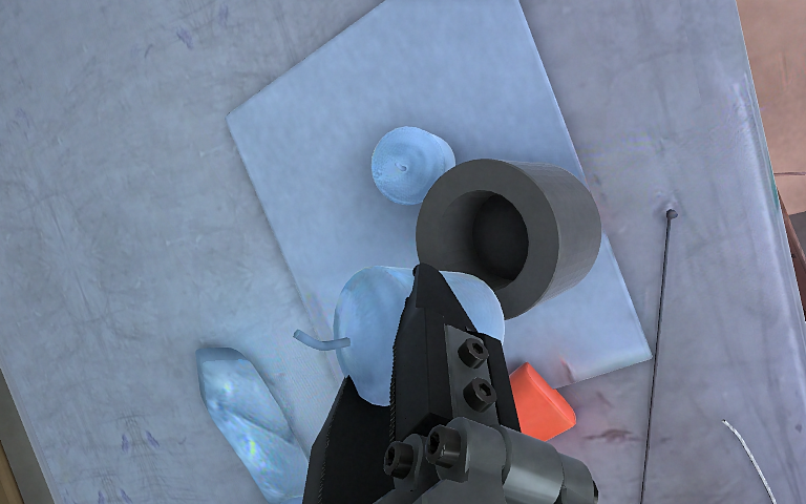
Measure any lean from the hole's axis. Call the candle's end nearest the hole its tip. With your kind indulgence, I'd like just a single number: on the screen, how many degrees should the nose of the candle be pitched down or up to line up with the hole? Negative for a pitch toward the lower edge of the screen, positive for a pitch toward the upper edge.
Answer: +10°
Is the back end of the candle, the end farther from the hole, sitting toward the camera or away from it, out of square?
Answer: Away from it
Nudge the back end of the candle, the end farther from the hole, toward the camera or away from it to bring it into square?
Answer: Toward the camera
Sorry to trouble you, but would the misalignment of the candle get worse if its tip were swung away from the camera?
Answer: No
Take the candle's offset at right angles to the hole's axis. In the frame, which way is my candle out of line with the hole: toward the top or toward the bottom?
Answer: bottom
